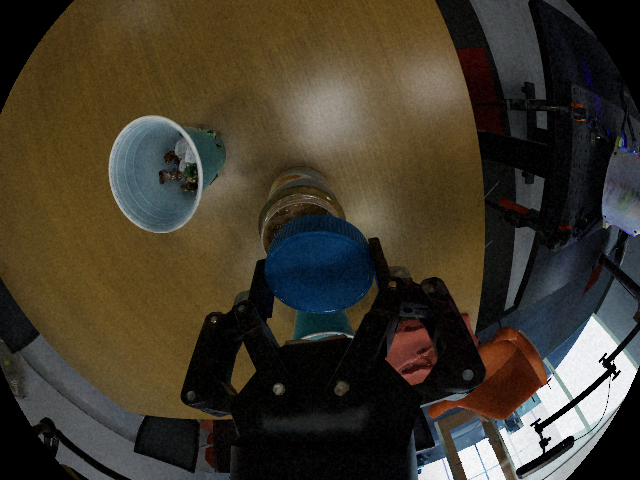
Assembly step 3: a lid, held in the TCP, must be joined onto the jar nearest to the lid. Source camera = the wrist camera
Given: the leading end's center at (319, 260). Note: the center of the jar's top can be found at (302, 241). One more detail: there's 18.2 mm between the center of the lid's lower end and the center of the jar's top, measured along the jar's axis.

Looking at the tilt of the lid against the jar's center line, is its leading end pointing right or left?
Right
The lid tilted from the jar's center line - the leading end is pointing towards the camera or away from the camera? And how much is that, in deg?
Towards, 5 deg
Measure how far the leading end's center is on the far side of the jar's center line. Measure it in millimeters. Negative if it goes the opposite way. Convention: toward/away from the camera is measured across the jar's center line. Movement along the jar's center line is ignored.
6.8
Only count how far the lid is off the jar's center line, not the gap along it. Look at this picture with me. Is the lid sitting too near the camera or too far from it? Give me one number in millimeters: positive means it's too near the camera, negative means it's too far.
-6.8 mm
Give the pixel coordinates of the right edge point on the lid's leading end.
(370, 258)
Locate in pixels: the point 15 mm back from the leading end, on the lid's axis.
(319, 274)
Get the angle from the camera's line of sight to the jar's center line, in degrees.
28 deg
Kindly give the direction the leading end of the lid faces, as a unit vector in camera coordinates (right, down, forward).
[0.02, -0.54, 0.84]
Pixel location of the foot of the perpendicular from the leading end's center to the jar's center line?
(303, 253)
